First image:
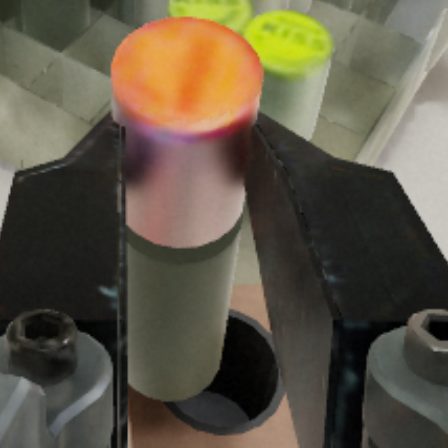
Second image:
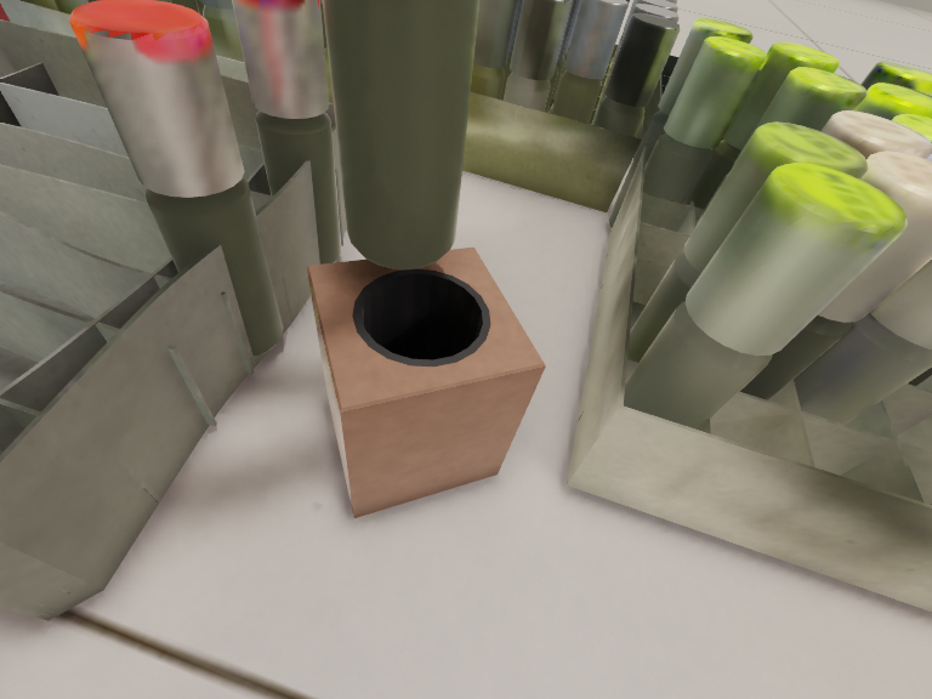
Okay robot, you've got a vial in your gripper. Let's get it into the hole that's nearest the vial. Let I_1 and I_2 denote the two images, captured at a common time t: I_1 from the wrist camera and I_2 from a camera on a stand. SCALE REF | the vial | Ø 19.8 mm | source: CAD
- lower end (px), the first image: (167, 353)
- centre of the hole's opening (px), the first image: (218, 367)
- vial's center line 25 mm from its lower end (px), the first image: (172, 282)
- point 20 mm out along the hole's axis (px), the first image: (229, 312)
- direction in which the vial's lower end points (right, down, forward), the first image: [0.01, 0.72, 0.69]
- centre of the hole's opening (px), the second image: (423, 313)
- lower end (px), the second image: (402, 240)
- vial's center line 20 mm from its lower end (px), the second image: (402, 133)
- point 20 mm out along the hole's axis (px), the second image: (432, 223)
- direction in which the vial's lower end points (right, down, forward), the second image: [-0.10, 0.66, 0.74]
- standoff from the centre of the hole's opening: 9.2 mm
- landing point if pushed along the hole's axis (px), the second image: (401, 278)
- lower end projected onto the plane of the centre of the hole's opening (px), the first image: (164, 377)
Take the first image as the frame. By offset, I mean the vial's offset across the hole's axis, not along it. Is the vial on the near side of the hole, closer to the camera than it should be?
Yes
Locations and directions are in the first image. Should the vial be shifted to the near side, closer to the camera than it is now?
No
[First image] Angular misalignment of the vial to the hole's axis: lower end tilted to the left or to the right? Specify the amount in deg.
right, 1 deg
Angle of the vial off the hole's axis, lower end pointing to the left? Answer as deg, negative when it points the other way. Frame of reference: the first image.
-1
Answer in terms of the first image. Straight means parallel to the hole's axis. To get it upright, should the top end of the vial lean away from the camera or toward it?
away
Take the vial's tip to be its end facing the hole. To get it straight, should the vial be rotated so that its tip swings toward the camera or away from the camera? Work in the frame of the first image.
Toward the camera
